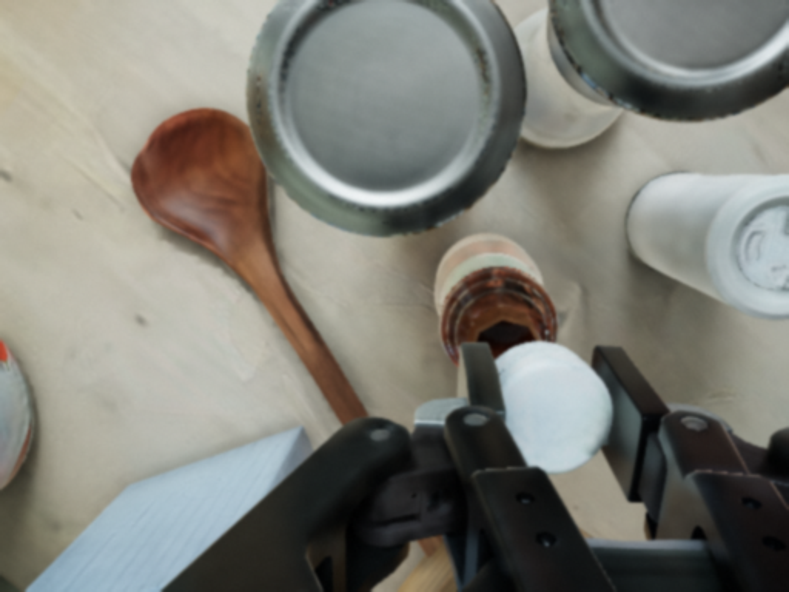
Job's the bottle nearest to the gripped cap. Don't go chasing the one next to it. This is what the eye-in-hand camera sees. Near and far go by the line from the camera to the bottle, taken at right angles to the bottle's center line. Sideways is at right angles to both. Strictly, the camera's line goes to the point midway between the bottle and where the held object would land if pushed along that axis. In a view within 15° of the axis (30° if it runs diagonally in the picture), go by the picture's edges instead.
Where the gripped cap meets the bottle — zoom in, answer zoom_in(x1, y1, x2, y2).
zoom_in(390, 240, 610, 460)
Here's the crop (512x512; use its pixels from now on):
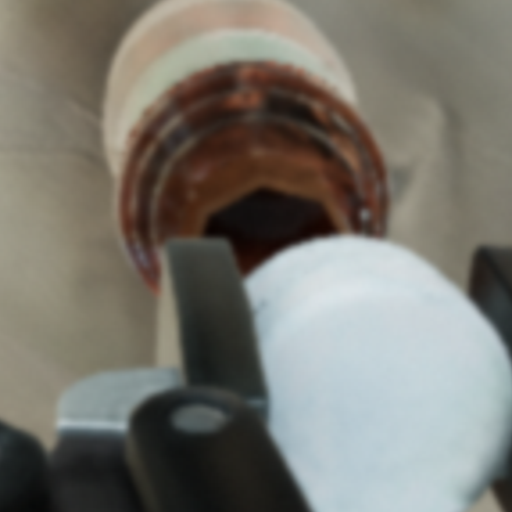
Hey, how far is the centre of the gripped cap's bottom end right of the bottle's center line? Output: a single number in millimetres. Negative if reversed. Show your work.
Leading end at (342, 365), bottle at (271, 264)
Gap along the axis ≈ 35.9 mm
Pushed straight on, it lands at (307, 275)
Its miss has a component of 30.8 px right
Scale that way ≈ 7.49 px/mm
Offset = 30.8 / 7.49 = 4.1 mm
=> 4.1
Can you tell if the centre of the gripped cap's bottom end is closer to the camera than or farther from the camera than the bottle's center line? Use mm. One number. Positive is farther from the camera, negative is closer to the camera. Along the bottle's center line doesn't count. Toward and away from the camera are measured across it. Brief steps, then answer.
Leading end at (342, 365), bottle at (271, 264)
Gap along the axis ≈ 35.9 mm
Pushed straight on, it lands at (307, 275)
Its miss has a component of 22.5 px farther from the camera
Scale that way ≈ 7.21 px/mm
Offset = 22.5 / 7.21 = 3.1 mm
=> 3.1
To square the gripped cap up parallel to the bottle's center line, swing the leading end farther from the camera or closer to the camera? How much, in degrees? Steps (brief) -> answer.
Leading end at (342, 365)
20 mm back along its center line: (382, 421)
If it were straight, that would be at (367, 433)
The difference has a component of 7.2 px closer to the camera
At about 9.62 px/mm, that's 7.2 / 9.62 = 0.7 mm
Its tail end leans asin(0.7 / 20) = 2° that way, so its leading end points farther from the camera
=> 2° closer
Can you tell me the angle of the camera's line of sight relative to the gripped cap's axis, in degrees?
19
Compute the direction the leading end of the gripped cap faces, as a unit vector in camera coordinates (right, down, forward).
[0.01, -0.12, 0.99]
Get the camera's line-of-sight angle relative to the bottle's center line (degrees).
16
